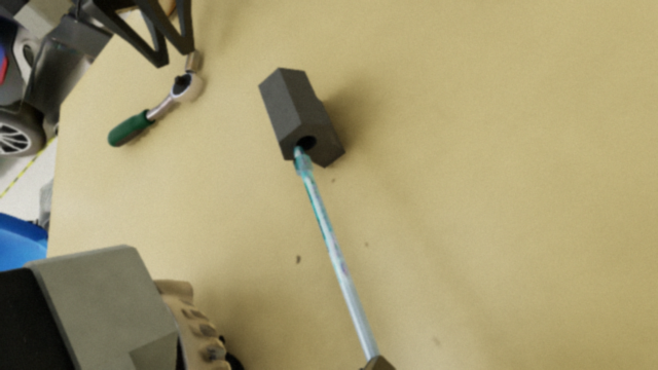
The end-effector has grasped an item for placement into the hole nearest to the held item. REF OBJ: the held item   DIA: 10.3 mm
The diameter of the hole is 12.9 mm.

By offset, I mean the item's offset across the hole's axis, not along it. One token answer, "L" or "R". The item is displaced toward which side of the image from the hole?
L
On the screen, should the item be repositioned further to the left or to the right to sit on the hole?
It should be repositioned further to the right.
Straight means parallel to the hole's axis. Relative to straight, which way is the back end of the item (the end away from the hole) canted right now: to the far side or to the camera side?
Camera side
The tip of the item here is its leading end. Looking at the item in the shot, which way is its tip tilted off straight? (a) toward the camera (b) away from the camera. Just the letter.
b
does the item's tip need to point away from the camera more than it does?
no
